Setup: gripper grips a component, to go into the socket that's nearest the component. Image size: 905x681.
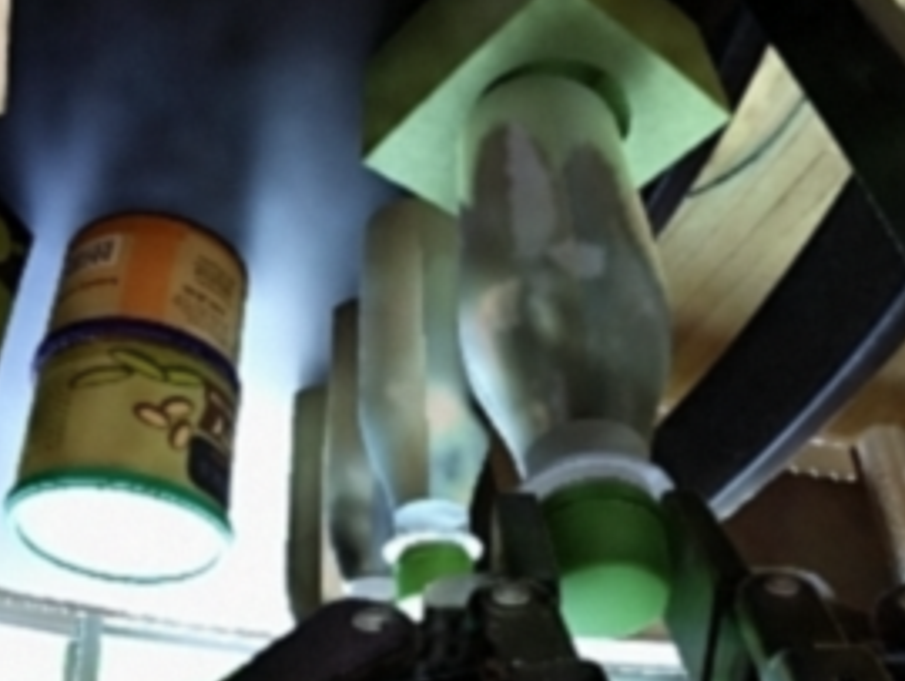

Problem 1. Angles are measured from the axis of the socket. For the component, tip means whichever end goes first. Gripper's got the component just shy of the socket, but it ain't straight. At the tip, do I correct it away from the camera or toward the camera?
Toward

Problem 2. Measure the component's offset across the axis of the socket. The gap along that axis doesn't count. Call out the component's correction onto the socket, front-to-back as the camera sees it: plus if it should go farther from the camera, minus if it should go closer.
-2.5 mm

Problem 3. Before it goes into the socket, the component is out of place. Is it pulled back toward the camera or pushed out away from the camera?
Pushed out
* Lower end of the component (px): (539, 149)
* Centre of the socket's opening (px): (551, 124)
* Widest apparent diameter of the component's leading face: 161 px
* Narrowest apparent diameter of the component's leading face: 142 px
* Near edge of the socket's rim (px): (540, 59)
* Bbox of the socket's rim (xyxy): [469, 58, 632, 183]
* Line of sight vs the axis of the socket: 41°
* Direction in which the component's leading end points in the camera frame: [-0.02, -0.62, 0.78]
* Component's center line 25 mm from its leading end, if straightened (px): (549, 207)
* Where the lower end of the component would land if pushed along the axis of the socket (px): (536, 132)
